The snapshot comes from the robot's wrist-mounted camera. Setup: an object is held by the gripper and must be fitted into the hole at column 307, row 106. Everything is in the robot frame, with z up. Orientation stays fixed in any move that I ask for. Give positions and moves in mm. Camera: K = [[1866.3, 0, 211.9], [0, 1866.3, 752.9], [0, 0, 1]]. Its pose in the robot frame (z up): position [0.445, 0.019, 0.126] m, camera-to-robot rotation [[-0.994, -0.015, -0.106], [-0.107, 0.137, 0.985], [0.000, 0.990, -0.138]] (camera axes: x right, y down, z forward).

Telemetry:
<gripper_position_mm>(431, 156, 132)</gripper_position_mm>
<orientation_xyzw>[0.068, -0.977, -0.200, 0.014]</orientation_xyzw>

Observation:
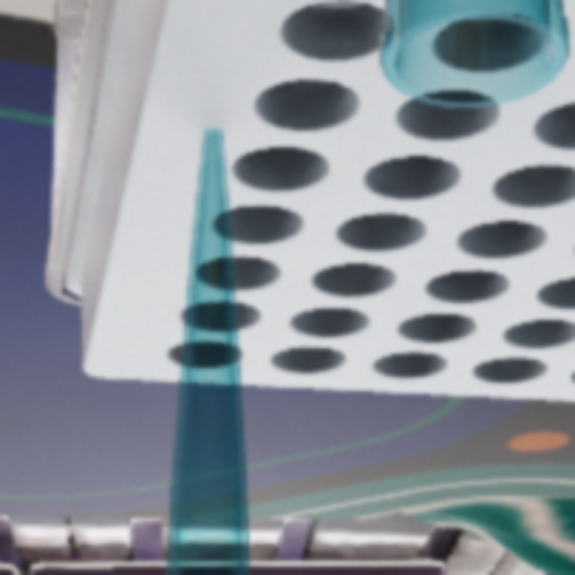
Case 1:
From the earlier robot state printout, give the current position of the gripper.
(431, 156, 132)
